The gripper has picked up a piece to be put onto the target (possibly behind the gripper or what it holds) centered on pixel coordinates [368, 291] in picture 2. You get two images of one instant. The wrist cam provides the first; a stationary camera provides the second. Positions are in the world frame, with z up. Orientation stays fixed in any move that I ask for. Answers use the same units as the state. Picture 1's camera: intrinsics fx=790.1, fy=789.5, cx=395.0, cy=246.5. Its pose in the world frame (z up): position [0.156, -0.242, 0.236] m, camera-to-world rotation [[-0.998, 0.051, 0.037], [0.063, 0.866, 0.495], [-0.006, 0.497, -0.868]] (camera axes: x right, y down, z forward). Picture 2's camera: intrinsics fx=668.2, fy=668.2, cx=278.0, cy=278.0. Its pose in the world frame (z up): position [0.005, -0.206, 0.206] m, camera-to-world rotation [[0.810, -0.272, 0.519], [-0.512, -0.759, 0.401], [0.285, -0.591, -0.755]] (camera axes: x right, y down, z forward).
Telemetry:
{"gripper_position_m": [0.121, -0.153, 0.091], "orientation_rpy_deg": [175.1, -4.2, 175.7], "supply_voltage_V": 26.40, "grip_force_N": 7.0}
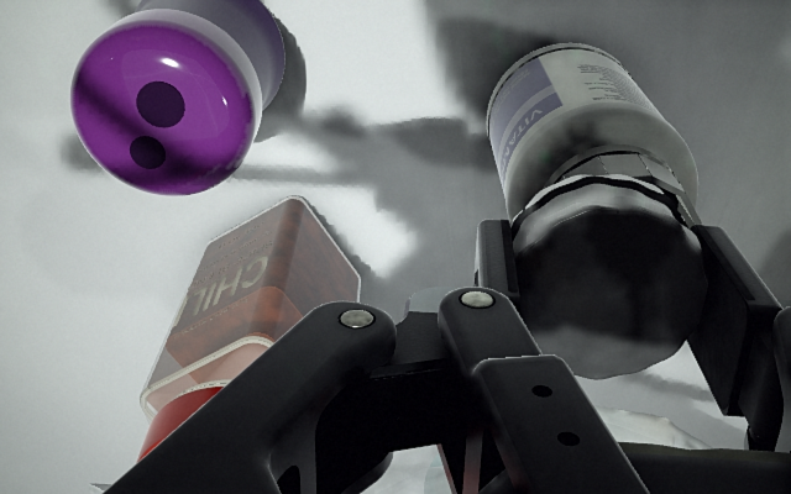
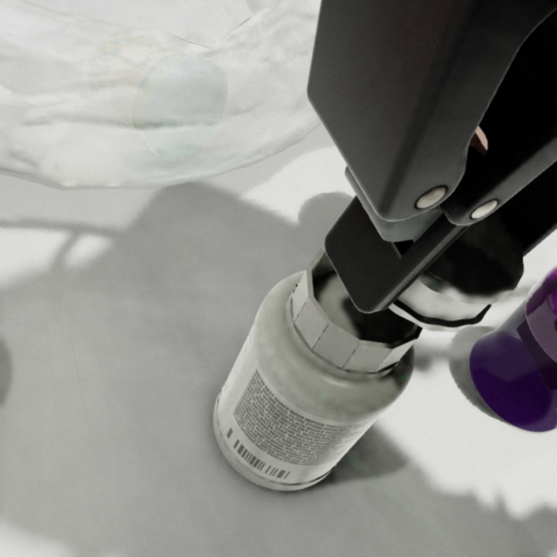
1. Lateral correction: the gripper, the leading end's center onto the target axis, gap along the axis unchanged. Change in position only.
[-0.009, 0.003, 0.000]
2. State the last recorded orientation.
[175.1, -4.2, 175.7]
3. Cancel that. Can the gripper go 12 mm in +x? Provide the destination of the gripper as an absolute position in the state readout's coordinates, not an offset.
[0.133, -0.153, 0.091]
